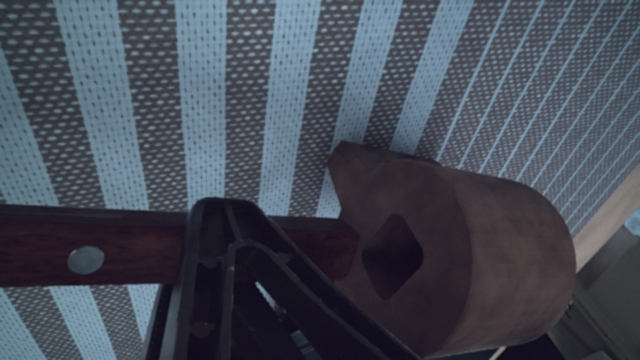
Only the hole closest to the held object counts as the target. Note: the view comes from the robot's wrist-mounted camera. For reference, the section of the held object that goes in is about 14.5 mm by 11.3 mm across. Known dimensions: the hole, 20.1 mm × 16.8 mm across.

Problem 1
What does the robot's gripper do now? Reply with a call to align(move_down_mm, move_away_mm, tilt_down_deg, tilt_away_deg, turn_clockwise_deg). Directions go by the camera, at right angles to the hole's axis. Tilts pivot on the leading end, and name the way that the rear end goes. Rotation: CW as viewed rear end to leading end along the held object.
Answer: align(1.5, -7.0, -1, 0, 21)
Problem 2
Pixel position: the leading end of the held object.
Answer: (346, 249)
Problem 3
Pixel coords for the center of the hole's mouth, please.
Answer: (390, 256)
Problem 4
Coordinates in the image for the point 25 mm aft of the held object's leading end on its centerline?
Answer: (262, 247)
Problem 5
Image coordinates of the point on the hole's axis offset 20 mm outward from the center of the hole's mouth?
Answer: (329, 254)
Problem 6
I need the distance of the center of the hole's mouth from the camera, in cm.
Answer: 12.3 cm
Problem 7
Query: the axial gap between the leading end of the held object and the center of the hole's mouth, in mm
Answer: 9
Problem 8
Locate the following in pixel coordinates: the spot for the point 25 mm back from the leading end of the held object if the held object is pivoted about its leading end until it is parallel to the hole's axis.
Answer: (262, 246)
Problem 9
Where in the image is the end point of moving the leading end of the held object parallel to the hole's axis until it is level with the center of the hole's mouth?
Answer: (372, 250)
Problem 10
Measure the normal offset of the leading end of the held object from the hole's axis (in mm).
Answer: 7
